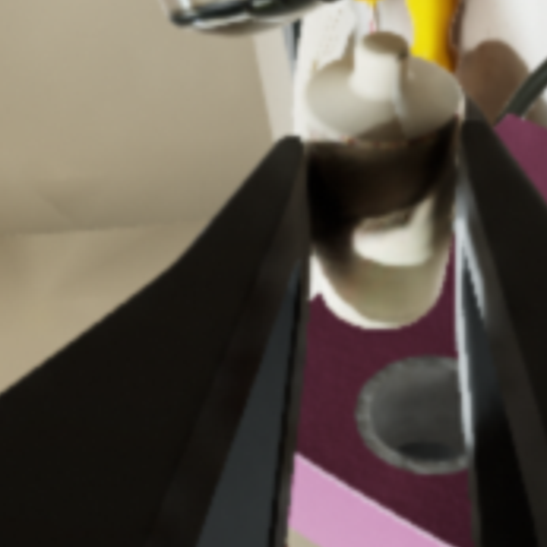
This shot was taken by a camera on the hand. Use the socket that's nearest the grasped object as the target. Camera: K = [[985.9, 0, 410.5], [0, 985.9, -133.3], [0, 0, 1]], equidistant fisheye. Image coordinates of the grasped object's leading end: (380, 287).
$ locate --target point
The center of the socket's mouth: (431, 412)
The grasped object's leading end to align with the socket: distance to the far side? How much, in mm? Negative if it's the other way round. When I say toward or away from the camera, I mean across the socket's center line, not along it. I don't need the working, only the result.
4

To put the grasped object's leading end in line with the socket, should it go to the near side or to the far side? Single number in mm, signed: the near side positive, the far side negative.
-4
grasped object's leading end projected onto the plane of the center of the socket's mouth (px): (378, 429)
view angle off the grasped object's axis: 42°
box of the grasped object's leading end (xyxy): [319, 245, 441, 332]
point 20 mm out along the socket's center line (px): (437, 333)
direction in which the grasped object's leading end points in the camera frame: [-0.03, 0.92, 0.39]
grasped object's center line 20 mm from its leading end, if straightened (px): (381, 174)

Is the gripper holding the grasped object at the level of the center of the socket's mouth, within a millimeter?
no

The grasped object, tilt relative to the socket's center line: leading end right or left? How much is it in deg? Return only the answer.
0°
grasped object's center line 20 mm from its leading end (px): (381, 174)
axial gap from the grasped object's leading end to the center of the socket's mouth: 34 mm

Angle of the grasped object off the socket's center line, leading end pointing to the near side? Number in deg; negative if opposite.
0
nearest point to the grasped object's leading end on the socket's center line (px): (442, 269)
